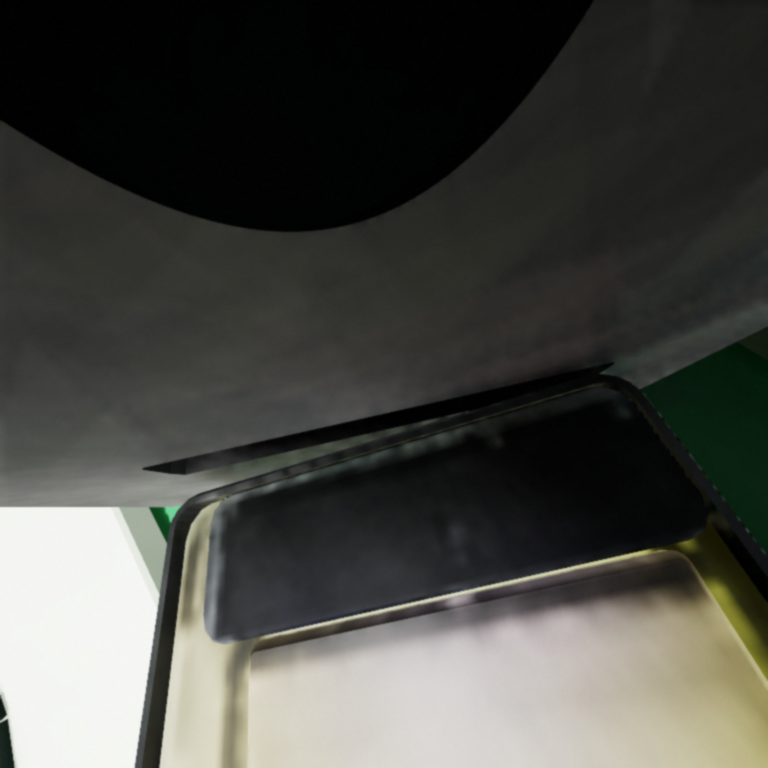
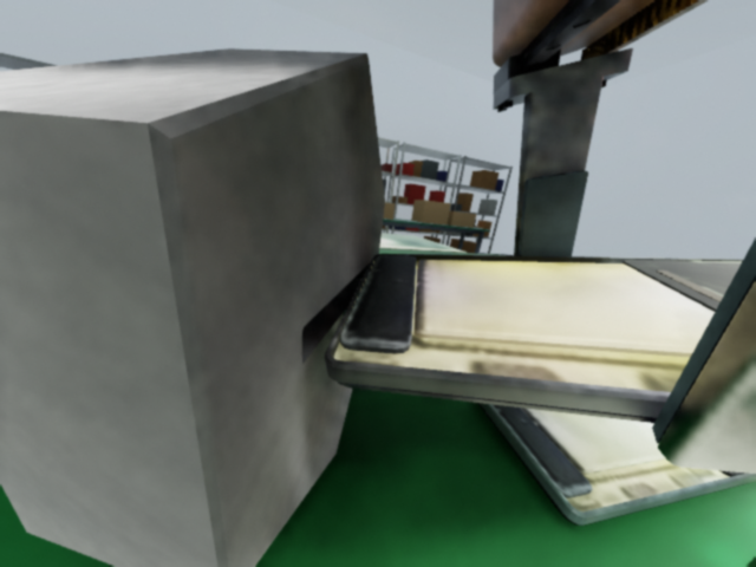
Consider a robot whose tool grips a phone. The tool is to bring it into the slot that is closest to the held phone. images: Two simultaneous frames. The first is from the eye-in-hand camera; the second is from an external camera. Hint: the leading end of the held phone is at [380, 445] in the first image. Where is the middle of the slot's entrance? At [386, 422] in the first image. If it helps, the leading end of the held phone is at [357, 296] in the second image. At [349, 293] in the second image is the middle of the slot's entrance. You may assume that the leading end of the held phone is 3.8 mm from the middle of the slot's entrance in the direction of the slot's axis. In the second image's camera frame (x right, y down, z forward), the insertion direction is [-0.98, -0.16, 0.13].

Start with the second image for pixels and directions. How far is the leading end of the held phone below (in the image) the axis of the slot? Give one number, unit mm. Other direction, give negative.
0.6
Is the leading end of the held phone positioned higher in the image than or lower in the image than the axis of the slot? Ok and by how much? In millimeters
0.6 mm lower
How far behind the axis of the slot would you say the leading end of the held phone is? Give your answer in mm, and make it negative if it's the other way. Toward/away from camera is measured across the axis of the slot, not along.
-1.7
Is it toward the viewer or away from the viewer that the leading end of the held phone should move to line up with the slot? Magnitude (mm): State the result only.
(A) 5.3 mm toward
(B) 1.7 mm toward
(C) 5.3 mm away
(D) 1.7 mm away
D
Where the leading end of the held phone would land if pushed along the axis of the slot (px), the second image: [348, 295]
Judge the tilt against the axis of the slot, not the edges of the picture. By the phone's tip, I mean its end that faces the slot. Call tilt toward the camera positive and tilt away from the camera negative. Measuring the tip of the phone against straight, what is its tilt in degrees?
-3°
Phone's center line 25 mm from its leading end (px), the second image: [422, 300]
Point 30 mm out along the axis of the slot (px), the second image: [424, 307]
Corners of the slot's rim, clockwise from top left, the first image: [137, 469], [618, 361], [582, 385], [182, 475]
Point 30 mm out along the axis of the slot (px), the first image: [432, 627]
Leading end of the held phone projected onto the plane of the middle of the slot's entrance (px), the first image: [376, 424]
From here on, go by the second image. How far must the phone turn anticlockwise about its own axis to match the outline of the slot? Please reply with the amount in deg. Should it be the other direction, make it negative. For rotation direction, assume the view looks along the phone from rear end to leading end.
-11
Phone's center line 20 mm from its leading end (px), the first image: [409, 581]
